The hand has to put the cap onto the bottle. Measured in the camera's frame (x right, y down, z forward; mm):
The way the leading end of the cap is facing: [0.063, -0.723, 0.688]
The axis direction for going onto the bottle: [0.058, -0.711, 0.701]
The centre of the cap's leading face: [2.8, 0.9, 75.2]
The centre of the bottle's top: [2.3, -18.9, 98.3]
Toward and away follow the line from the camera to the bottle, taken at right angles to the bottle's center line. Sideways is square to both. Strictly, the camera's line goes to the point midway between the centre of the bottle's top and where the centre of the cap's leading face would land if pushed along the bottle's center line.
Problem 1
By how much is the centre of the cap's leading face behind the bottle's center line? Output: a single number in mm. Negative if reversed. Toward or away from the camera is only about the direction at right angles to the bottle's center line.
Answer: -2.6
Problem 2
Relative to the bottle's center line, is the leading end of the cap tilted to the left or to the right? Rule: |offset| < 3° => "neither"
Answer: neither
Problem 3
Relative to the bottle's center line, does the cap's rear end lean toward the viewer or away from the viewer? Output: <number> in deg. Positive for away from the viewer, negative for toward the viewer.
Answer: 1.0
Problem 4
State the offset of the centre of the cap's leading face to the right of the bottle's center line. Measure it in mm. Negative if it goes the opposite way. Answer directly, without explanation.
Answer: 2.1
